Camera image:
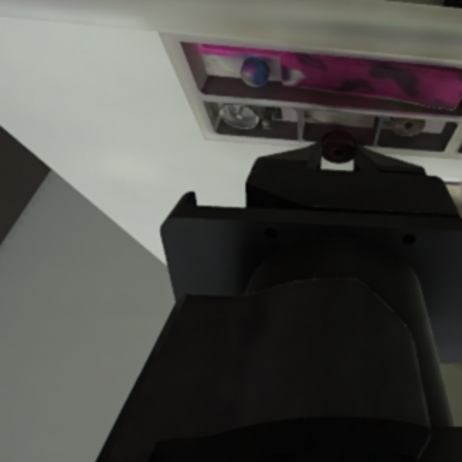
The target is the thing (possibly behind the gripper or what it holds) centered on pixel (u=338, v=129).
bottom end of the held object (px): (339, 141)
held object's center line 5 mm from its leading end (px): (338, 148)
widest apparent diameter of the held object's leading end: 35 px
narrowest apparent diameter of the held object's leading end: 23 px
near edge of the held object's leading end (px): (339, 129)
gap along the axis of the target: 3.6 mm
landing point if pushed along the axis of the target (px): (339, 137)

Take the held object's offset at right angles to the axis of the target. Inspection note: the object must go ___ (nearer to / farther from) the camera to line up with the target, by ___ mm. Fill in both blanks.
Nearer to, 7.7 mm

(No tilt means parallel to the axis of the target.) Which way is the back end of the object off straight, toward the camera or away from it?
Toward the camera, by 6.1°.

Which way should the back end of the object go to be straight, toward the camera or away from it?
Away from the camera, by 6.1°.
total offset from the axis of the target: 7.7 mm
